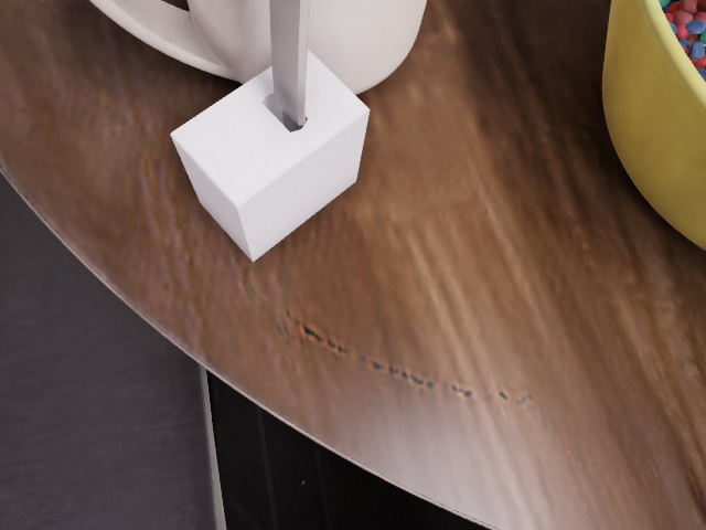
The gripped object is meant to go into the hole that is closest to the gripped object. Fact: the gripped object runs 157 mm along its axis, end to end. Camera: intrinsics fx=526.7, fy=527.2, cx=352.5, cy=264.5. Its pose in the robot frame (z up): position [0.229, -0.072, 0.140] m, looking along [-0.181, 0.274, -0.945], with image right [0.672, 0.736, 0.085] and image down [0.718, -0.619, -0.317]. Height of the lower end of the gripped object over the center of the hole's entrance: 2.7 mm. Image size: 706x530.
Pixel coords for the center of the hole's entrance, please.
[285, 111]

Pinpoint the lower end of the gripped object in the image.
[290, 113]

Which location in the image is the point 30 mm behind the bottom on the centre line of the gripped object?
[292, 14]

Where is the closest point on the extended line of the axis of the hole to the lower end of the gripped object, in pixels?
[284, 104]

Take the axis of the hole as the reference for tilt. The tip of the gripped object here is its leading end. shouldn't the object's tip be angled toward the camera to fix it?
no

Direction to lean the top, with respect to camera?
Toward the camera.

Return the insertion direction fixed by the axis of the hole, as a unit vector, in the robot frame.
[0.00, 0.00, -1.00]

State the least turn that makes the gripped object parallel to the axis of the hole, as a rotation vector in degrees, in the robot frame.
[4, 1, 0]

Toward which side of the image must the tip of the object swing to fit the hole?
Right

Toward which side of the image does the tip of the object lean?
Left

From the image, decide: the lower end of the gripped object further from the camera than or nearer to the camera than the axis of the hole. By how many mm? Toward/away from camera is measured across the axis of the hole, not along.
nearer, 2.4 mm

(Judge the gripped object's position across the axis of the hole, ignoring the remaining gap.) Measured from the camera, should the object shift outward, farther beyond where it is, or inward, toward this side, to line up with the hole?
Outward

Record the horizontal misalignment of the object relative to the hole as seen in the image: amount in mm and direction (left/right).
1.3 mm right

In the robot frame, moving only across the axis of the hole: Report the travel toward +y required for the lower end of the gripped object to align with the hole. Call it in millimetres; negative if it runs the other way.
0.4

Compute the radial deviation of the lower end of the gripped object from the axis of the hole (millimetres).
2.7 mm
